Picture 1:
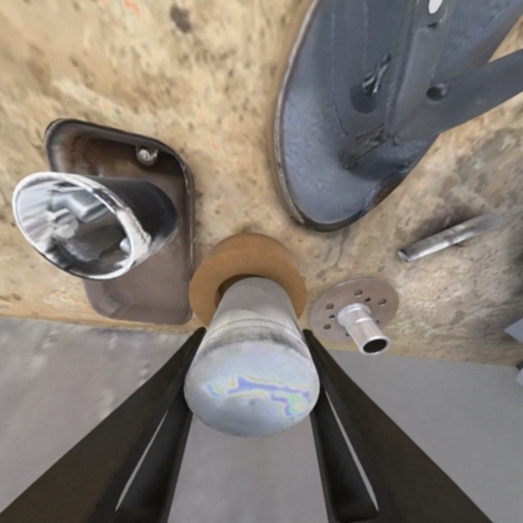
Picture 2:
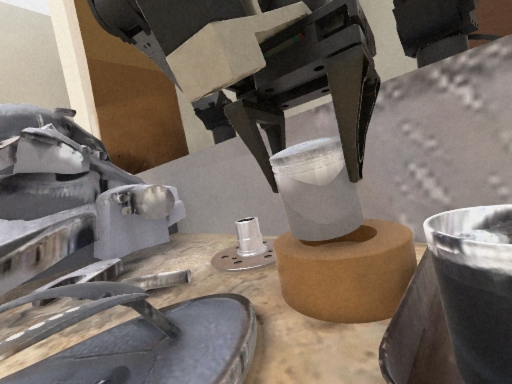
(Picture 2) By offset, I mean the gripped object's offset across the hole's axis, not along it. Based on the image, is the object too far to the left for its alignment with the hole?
Yes
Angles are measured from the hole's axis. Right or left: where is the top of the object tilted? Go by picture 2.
left
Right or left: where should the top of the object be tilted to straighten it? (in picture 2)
right
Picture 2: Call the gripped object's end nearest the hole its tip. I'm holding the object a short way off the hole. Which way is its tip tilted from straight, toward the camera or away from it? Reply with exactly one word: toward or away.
away
